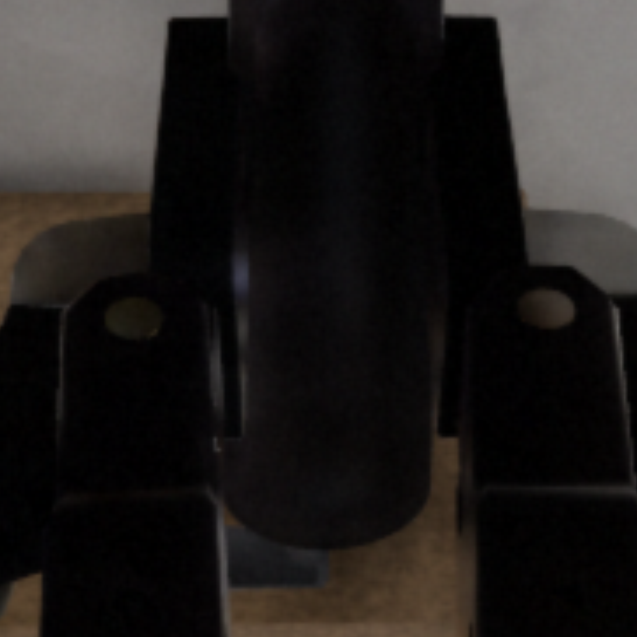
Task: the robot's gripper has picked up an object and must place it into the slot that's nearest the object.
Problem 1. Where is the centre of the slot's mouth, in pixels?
[205, 557]
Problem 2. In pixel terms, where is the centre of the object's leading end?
[326, 542]
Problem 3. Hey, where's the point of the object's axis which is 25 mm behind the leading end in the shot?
[324, 404]
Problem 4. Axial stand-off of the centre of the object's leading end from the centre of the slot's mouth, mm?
2.2 mm
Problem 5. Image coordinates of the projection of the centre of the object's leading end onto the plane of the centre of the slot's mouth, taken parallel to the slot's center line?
[326, 551]
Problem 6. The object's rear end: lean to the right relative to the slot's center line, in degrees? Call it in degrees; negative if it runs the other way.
0
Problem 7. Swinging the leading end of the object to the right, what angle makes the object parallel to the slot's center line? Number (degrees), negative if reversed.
0
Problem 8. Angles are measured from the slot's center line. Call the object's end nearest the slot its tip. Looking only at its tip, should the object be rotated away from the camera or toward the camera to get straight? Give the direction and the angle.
Away from the camera, 8°
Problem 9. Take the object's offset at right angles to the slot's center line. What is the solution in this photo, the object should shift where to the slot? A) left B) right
A
